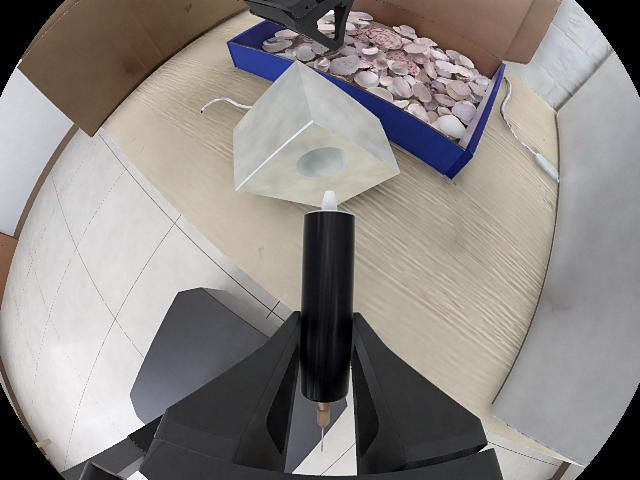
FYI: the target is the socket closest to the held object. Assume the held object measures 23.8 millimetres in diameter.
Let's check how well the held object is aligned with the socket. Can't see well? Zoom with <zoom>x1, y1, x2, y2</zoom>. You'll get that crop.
<zoom>160, 80, 490, 410</zoom>
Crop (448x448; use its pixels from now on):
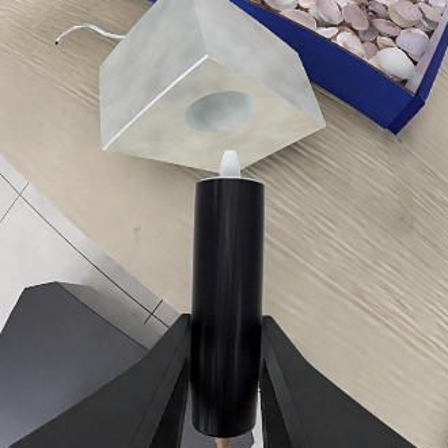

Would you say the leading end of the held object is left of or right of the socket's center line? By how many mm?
Right, 0.3 mm

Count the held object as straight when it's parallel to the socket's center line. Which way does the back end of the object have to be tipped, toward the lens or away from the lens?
Toward the lens

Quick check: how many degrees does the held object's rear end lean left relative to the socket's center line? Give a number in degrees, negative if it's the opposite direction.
13

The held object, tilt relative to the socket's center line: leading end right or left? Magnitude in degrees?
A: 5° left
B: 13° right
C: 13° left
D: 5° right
B
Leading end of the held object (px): [230, 152]
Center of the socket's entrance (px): [220, 113]
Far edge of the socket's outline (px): [224, 130]
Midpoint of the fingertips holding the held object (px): [226, 328]
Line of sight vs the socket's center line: 58°
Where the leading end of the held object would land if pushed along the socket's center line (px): [221, 113]
